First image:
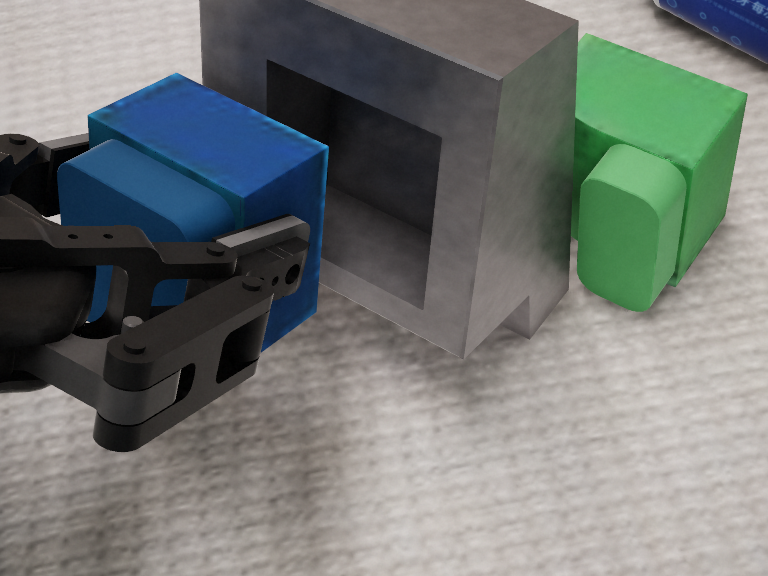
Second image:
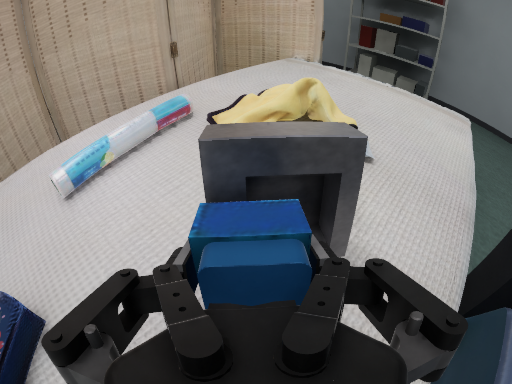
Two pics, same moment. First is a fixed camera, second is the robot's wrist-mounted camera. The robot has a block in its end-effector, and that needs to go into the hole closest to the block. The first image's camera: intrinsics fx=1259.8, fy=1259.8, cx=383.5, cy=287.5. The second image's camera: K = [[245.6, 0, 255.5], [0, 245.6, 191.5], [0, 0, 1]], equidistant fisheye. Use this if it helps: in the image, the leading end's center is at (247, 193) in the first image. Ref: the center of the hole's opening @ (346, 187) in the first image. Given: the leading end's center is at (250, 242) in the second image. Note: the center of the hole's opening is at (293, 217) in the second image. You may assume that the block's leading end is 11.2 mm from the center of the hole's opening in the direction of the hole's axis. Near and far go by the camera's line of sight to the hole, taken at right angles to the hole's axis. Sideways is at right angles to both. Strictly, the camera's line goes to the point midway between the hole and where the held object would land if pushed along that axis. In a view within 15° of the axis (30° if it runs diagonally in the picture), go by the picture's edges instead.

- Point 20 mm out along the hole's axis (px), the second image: (298, 234)
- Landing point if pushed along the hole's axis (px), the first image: (270, 178)
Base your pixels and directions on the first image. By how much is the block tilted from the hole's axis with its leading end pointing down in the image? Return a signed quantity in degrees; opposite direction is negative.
3
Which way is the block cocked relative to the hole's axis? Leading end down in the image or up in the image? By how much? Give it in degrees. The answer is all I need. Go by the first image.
3° down
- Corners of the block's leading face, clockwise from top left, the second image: (199, 202), (298, 198), (293, 272), (212, 275)
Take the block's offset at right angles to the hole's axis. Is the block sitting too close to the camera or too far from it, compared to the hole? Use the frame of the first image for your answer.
Too far
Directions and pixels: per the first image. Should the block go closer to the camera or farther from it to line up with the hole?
Closer
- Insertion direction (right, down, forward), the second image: [-0.06, -0.47, 0.88]
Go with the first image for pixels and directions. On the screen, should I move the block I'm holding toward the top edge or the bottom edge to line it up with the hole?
bottom
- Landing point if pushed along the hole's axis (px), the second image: (250, 232)
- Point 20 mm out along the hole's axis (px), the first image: (306, 217)
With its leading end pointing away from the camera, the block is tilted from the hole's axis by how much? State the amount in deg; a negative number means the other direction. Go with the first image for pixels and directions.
2
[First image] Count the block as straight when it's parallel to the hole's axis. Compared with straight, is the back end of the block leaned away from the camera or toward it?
Toward the camera
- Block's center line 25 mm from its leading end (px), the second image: (251, 266)
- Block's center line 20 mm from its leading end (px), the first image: (205, 219)
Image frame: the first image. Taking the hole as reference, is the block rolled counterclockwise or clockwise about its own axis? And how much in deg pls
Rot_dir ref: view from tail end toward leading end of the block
0°
